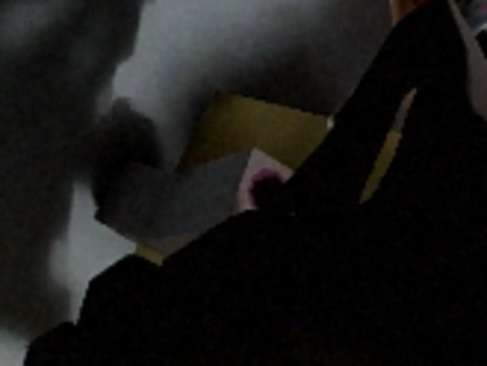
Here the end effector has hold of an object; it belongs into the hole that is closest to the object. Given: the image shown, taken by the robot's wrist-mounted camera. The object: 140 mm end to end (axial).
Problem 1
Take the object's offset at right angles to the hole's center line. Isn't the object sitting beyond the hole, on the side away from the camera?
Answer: Yes

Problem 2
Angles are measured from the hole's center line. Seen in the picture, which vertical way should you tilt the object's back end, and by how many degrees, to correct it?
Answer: Down, 21°

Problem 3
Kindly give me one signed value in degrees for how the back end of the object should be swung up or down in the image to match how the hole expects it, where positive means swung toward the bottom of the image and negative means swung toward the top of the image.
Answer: +21°

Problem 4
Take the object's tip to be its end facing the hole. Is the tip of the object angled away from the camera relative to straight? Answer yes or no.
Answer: no

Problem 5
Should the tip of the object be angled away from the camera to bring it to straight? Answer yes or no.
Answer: yes

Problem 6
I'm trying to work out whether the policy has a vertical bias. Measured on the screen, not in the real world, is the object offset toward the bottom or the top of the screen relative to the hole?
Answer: Top

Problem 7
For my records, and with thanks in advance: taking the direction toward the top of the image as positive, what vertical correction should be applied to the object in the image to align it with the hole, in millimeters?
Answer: -10.3 mm
